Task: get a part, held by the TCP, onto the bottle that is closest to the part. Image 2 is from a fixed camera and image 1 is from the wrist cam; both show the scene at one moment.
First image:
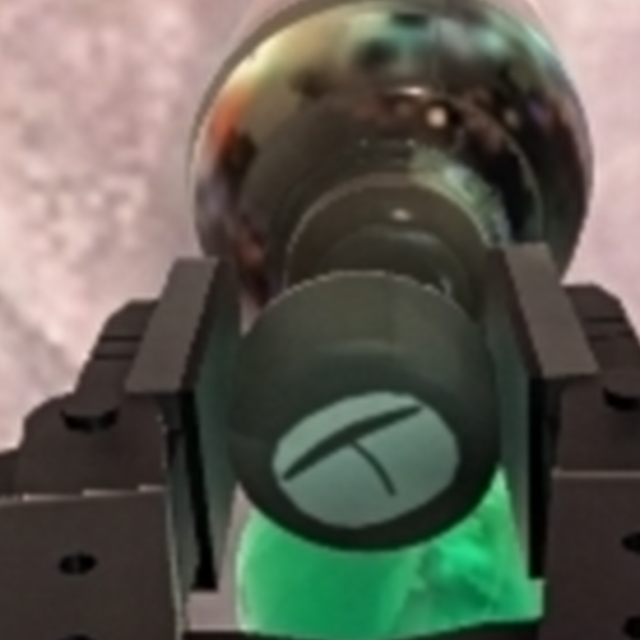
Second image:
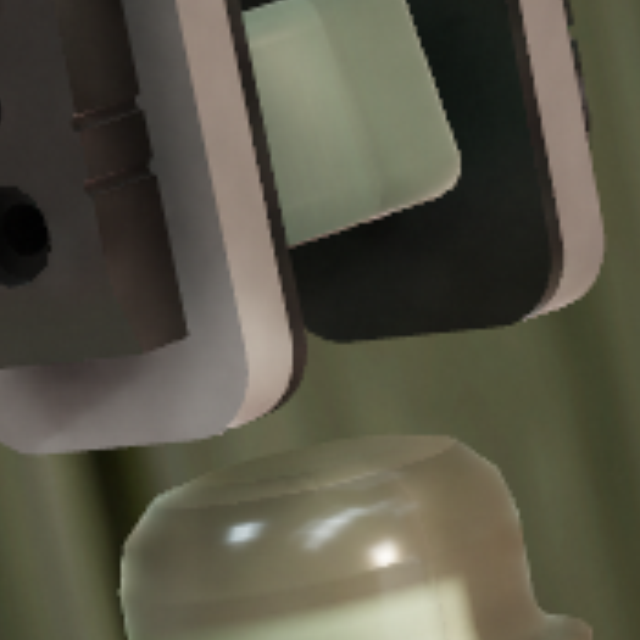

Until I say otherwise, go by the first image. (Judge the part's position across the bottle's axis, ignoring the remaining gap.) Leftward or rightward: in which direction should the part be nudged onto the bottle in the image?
Rightward
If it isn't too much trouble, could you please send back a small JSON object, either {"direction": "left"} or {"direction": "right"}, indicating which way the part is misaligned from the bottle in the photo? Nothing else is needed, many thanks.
{"direction": "left"}
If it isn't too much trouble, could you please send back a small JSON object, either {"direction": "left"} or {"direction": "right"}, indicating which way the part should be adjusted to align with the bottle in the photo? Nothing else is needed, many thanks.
{"direction": "right"}
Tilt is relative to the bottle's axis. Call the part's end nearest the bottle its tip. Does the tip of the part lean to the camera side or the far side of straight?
It leans to the camera side, by 9°.
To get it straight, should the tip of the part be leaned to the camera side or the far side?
Lean it 9° to the far side.
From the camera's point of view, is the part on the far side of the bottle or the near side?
The far side
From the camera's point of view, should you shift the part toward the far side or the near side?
The near side
